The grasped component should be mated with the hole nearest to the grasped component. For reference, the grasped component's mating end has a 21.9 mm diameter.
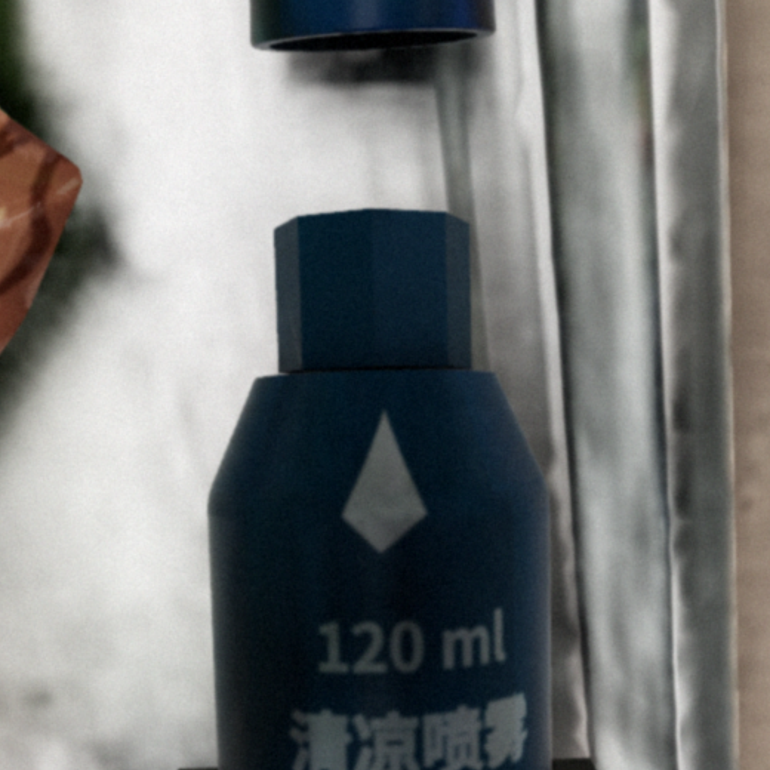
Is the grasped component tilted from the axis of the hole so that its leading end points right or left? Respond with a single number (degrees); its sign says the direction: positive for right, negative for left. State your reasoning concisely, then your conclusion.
Leading end at [371, 226]
50 mm back along its center line: [381, 634]
If it were straight, that would be at [390, 607]
The difference has a component of 9.5 px left
At about 7.65 px/mm, that's 9.5 / 7.65 = 1.2 mm
Its back end leans asin(1.2 / 50) = 1° that way, so its leading end points right
Answer: 1

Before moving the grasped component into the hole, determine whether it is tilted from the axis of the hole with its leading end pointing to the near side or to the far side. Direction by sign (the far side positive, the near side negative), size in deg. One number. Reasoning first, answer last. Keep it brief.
If it were straight, the grasped component would be seen about 94° from end-on
It's seen about 81° from end-on
Its back end leans 94 - 81 = 13° to the near side, so its leading end points to the far side
Answer: 13

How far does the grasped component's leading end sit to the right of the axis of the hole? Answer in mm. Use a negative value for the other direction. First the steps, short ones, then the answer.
Leading end at [371, 226], hole at [373, 41]
Gap along the axis ≈ 20.8 mm
Pushed straight in, it lands at [362, 37]
Its miss has a component of 10.8 px left
Scale that way ≈ 8.55 px/mm
Offset = 10.8 / 8.55 = 1.3 mm
Answer: -1.3
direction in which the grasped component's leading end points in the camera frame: [-0.02, -0.99, -0.11]
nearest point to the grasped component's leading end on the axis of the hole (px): [381, 222]
